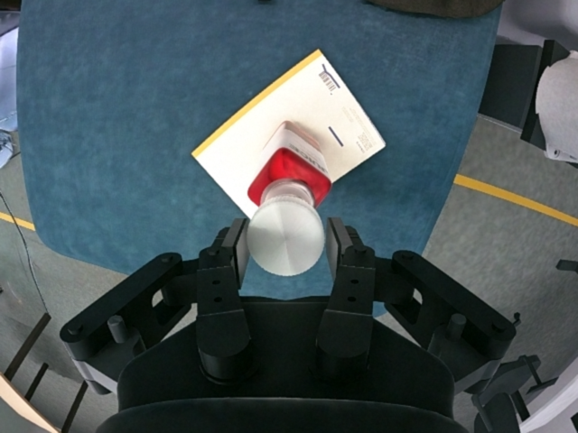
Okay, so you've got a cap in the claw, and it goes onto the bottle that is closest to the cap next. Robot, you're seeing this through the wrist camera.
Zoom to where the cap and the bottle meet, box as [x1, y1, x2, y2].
[220, 130, 400, 310]
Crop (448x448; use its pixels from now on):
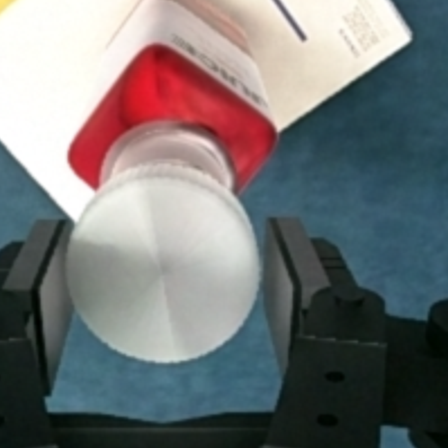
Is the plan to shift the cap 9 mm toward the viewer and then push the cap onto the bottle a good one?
No. That move goes the wrong way. Swing the cap's tail end 15.7° away from the viewer, pivoting on its leading end. Shift the cap 9 mm away from the viewer. Then slide it straight on.
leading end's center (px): [164, 250]
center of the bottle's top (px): [167, 216]
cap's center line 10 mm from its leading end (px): [163, 263]
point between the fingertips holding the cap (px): [167, 269]
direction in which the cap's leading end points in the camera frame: [0.01, -0.22, 0.98]
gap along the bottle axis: 32 mm
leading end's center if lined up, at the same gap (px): [165, 282]
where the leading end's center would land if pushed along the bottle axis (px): [166, 188]
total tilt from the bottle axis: 15.7°
